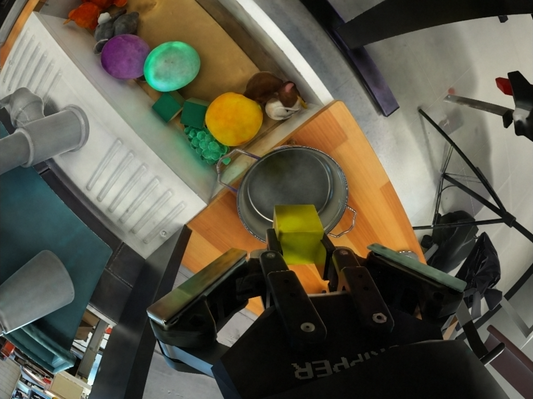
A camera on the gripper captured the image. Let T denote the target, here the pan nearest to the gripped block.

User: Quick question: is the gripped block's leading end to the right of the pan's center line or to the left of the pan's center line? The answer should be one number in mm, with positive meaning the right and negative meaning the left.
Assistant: -7

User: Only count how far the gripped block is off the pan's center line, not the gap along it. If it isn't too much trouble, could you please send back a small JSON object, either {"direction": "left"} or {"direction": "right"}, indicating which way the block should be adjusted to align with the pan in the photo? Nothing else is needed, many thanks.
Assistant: {"direction": "right"}

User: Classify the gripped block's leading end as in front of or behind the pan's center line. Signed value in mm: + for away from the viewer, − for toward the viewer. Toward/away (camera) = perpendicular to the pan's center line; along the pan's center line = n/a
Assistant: -5

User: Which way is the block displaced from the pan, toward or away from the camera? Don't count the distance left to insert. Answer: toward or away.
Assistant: toward

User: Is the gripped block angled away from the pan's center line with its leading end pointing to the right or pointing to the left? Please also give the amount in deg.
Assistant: right, 2°

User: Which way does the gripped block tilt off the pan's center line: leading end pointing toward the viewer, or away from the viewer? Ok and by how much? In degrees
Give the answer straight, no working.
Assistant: toward, 7°

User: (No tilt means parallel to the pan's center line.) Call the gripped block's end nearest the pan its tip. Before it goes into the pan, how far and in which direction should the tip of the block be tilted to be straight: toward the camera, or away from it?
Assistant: 7° away from the camera

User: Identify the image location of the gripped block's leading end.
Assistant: (292, 221)

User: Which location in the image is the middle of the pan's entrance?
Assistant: (294, 202)

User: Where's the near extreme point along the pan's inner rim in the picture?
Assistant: (276, 151)

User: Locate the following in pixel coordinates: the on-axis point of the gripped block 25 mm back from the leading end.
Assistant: (298, 245)

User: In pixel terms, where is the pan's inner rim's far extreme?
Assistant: (308, 243)

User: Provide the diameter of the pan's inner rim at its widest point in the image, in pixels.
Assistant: 109 px

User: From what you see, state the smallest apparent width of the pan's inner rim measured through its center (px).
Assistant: 96 px

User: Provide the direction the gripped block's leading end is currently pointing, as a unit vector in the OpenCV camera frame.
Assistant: [-0.07, -0.55, 0.83]

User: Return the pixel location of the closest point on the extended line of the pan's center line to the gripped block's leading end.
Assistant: (302, 223)

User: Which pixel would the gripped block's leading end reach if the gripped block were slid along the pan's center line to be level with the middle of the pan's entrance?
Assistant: (285, 200)
